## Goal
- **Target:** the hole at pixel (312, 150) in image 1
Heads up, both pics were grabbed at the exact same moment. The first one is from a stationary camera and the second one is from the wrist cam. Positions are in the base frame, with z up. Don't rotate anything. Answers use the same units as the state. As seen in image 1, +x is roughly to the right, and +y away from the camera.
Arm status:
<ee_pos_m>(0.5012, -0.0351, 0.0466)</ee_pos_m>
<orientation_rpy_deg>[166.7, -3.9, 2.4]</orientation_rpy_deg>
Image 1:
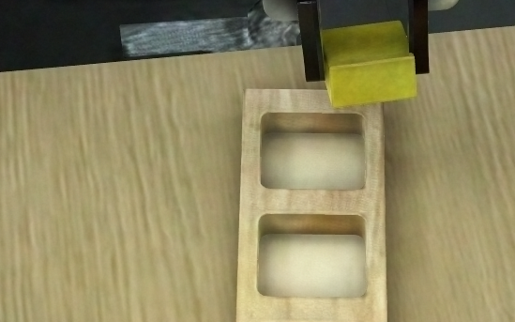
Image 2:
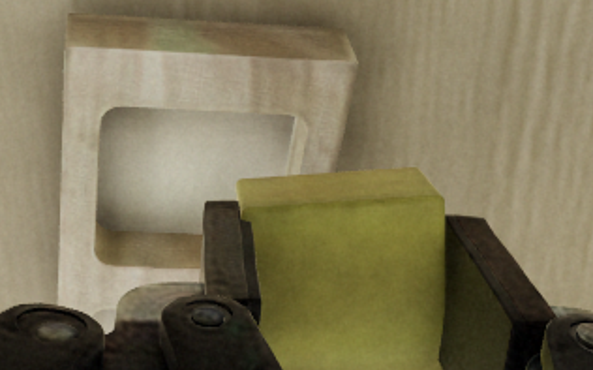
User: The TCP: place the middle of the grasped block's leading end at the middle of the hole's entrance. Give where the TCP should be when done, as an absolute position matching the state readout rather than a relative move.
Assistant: (0.4808, -0.0432, 0.0190)

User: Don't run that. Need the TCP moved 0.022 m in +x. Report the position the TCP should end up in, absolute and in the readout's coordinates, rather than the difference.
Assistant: (0.5232, -0.0351, 0.0466)
